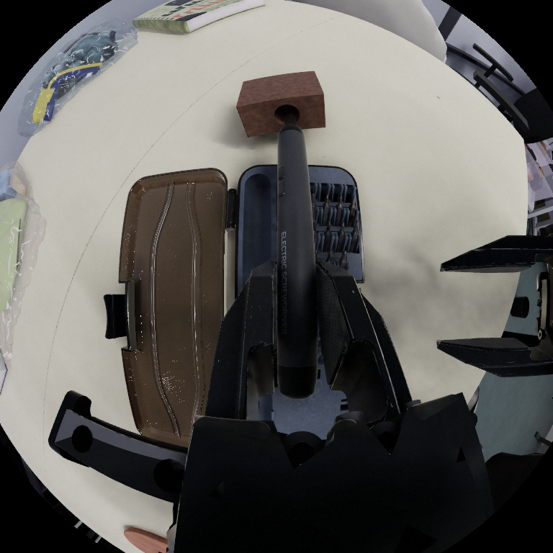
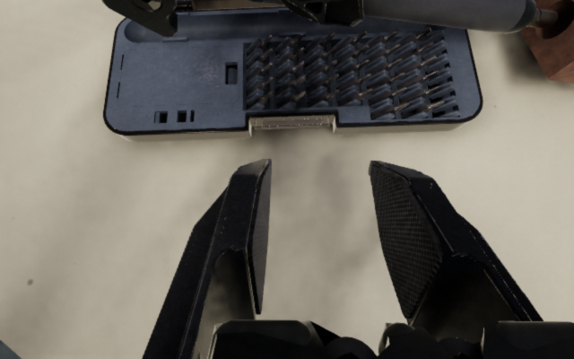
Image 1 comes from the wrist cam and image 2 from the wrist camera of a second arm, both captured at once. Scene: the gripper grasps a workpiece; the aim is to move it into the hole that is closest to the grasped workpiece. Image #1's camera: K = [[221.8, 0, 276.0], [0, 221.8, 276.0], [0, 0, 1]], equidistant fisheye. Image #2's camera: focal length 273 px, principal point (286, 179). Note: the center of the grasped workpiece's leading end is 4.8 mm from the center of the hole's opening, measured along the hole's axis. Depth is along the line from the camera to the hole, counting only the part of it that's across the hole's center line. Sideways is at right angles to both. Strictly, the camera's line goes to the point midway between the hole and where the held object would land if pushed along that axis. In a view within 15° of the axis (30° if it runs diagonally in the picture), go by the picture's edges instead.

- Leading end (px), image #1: (289, 117)
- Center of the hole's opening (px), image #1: (286, 115)
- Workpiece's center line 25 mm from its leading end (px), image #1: (291, 140)
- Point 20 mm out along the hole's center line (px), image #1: (288, 130)
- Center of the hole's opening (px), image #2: (554, 20)
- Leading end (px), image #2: (550, 20)
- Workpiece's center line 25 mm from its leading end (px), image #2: (508, 14)
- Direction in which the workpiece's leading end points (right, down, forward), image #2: [0.98, 0.02, 0.17]
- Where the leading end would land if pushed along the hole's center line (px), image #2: (557, 21)
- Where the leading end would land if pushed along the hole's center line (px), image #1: (289, 114)
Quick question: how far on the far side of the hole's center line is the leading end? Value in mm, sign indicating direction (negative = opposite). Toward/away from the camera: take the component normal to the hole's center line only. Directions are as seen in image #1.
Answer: -0.6
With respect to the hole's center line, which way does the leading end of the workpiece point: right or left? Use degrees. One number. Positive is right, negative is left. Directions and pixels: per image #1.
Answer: 1
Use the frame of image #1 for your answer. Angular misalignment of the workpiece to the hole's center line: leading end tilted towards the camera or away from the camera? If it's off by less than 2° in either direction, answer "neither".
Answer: Towards
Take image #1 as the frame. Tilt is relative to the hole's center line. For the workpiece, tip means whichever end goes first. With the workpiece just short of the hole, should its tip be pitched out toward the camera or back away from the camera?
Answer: Back away from the camera
